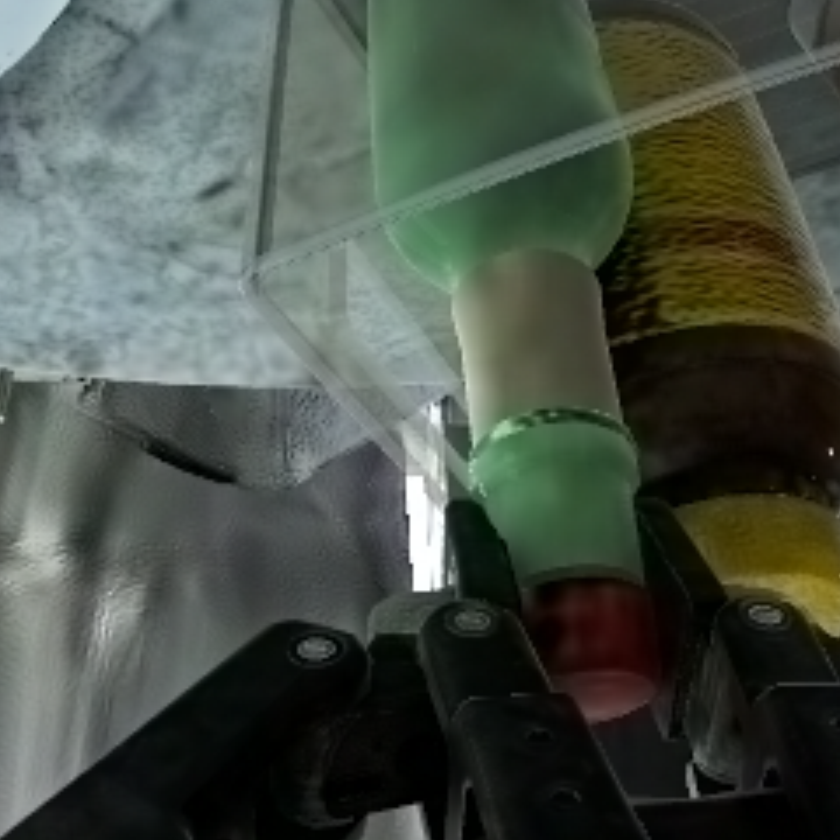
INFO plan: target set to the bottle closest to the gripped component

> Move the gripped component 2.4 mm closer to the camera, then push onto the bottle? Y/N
Yes. It's already straight, so go ahead.
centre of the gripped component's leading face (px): (570, 613)
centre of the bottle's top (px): (570, 602)
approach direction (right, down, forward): [-0.01, -0.82, 0.57]
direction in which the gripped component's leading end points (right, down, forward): [-0.02, -0.83, 0.56]

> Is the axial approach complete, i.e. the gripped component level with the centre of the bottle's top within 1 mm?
yes
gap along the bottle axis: 0.6 mm
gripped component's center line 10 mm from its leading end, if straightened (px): (578, 677)
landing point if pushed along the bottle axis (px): (570, 609)
